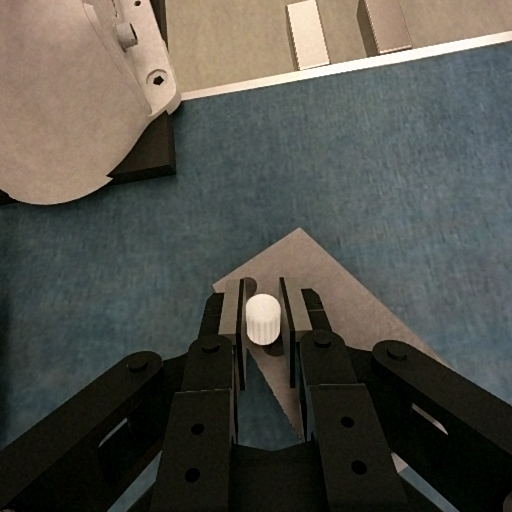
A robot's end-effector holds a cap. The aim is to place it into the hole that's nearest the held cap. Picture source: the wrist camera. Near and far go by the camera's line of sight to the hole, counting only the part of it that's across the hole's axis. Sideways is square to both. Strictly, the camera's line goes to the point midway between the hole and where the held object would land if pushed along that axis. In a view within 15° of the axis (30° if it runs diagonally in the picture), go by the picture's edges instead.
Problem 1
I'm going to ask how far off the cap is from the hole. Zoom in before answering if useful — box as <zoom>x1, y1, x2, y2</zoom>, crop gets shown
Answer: <zoom>220, 270, 320, 370</zoom>
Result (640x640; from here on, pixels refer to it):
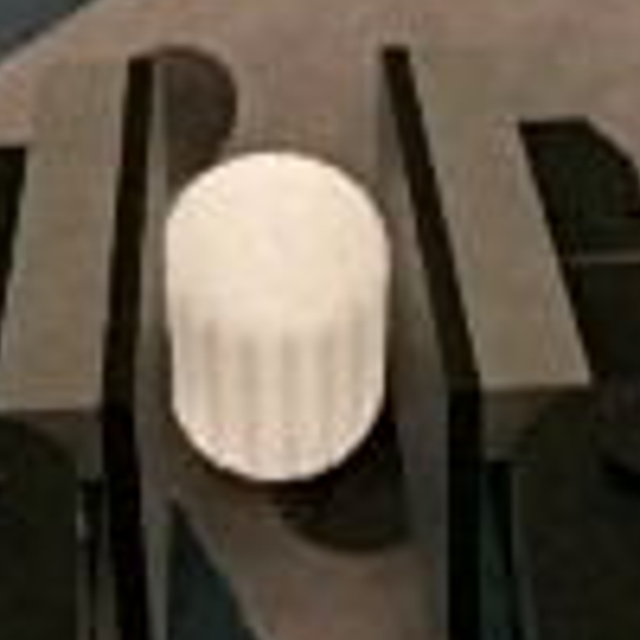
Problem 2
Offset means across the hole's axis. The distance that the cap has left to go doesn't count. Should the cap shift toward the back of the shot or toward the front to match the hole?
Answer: Toward the front
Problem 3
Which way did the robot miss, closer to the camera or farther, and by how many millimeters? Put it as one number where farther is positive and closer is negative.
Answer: +4.7 mm
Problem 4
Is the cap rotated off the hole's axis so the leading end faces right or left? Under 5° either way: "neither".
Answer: left
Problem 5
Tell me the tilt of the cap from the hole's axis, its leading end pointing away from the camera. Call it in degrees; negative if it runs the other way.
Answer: 10
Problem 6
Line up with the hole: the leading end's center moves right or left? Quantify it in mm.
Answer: right, 3.0 mm
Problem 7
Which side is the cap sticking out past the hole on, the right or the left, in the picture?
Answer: left
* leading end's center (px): (276, 394)
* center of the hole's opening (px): (369, 449)
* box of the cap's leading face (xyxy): [173, 305, 381, 489]
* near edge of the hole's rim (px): (426, 531)
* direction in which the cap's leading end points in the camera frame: [0.03, 0.67, 0.74]
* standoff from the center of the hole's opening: 4.3 mm
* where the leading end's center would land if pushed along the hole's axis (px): (298, 426)
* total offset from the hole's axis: 5.6 mm
